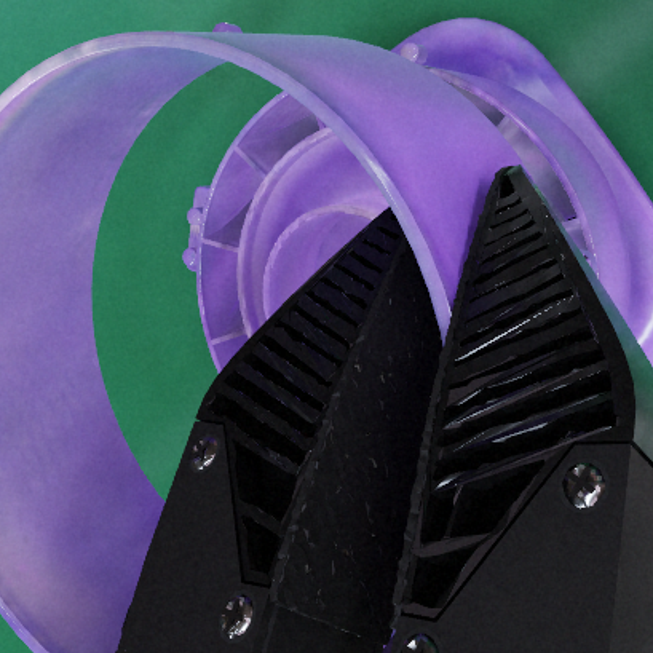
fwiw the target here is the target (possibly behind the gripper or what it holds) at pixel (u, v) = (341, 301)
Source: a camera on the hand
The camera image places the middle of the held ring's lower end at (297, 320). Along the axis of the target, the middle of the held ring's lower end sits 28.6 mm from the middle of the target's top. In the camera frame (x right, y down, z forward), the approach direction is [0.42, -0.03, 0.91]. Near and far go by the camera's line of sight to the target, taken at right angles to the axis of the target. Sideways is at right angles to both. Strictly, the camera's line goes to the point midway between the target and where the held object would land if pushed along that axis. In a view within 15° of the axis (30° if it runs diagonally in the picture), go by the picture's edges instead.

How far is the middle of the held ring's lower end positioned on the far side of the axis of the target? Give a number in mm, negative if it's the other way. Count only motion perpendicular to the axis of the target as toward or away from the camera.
-5.7

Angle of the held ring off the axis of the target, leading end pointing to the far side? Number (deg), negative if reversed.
1
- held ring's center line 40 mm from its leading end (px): (176, 368)
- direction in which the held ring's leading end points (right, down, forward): [0.41, -0.02, 0.91]
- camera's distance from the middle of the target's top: 21.2 cm
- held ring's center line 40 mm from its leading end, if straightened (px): (173, 370)
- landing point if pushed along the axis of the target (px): (359, 294)
